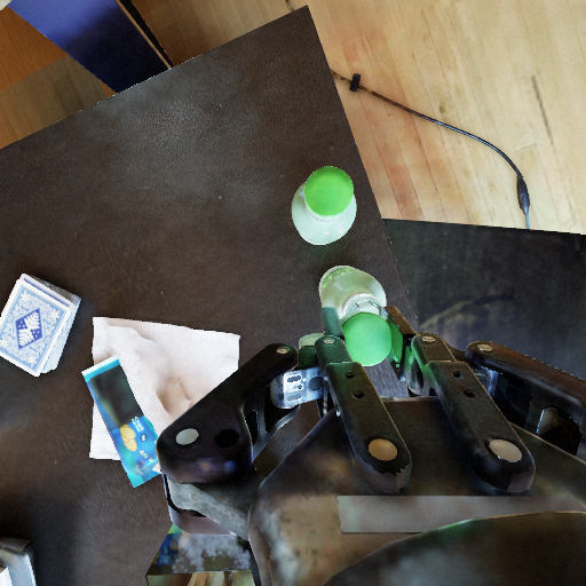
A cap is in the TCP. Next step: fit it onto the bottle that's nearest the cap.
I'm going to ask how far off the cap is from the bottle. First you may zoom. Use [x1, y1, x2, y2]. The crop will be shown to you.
[310, 260, 430, 380]
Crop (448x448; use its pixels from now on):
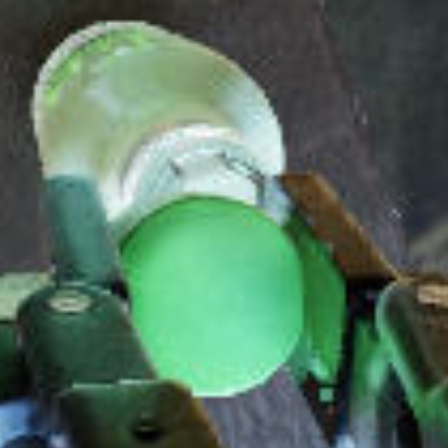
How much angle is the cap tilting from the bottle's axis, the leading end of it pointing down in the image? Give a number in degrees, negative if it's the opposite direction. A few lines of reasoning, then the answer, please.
Leading end at (180, 282)
10 mm back along its center line: (195, 289)
If it were straight, that would be at (191, 302)
The difference has a component of 12.1 px up in the image
At about 7.41 px/mm, that's 12.1 / 7.41 = 1.6 mm
Its rear end leans asin(1.6 / 10) = 9° that way, so its leading end points down in the image
Answer: 9
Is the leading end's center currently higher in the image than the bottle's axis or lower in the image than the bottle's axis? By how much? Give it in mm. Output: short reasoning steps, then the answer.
Leading end at (180, 282), bottle at (222, 229)
Gap along the axis ≈ 10.0 mm
Pushed straight on, it lands at (170, 264)
Its miss has a component of 35.8 px down in the image
Scale that way ≈ 6.63 px/mm
Offset = 35.8 / 6.63 = 5.4 mm
Answer: 5.4 mm lower
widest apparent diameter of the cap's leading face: 185 px
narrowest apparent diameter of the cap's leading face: 182 px
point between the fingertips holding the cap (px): (177, 237)
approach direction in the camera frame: [0.06, -0.13, 0.99]
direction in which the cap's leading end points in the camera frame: [0.01, 0.04, 1.00]
